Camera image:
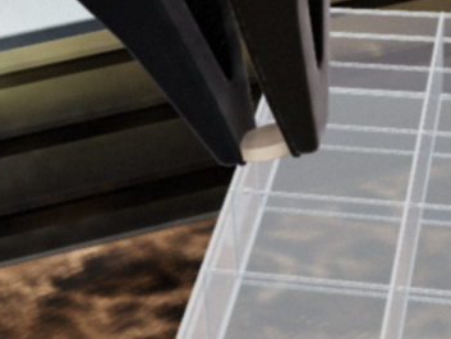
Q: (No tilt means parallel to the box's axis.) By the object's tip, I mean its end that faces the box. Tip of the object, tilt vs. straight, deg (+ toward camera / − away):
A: 12°

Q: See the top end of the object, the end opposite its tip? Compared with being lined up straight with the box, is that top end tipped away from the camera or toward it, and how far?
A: Away from the camera, 12 degrees.

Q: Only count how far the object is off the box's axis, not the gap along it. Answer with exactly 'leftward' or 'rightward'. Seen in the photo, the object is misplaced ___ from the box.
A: leftward

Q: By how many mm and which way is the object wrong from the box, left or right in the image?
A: 9.7 mm left

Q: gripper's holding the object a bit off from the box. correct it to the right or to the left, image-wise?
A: to the right

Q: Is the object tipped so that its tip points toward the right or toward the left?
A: Its tip points toward the right.
